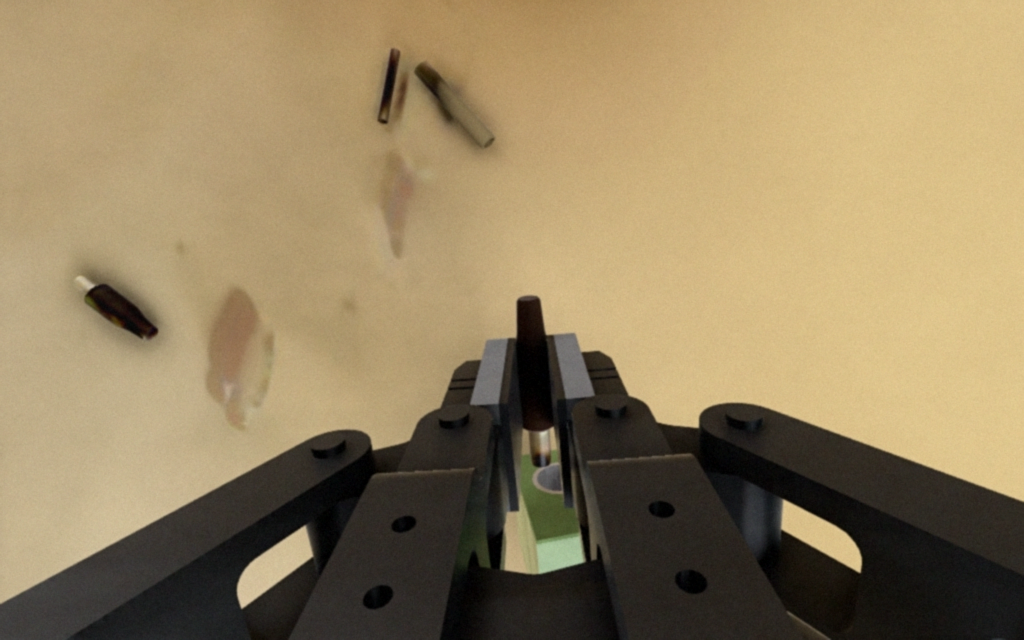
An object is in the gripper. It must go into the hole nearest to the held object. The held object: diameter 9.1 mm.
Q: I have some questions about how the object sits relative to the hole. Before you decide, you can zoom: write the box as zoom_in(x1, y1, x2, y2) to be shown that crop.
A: zoom_in(430, 410, 630, 610)
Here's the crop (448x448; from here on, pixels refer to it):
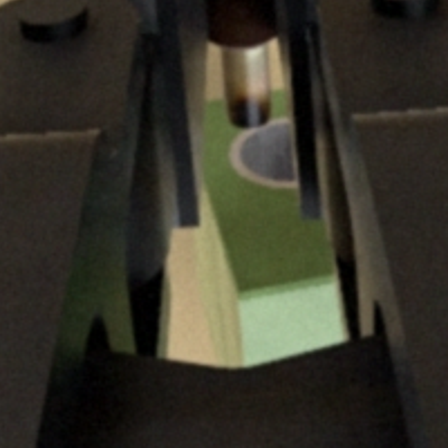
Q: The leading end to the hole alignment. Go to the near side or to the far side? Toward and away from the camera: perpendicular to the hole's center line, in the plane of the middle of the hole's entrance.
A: far side
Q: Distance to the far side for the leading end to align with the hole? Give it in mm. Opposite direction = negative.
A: 1.9
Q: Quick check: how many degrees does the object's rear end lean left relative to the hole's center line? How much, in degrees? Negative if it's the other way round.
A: 0
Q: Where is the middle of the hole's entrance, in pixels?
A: (287, 151)
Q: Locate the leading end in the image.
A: (249, 116)
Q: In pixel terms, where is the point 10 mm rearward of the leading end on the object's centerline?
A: (243, 37)
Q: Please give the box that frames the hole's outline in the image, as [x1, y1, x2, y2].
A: [239, 123, 336, 180]
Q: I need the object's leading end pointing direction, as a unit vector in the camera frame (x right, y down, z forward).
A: [0.09, 0.95, 0.30]
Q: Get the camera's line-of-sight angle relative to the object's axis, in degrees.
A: 57°
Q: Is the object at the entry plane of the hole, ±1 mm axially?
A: no
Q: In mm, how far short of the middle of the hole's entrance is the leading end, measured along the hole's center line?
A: 6.2 mm
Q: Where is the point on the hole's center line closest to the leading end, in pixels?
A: (284, 104)
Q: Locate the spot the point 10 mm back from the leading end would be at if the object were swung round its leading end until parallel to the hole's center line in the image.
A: (242, 38)
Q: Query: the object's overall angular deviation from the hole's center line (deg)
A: 0°
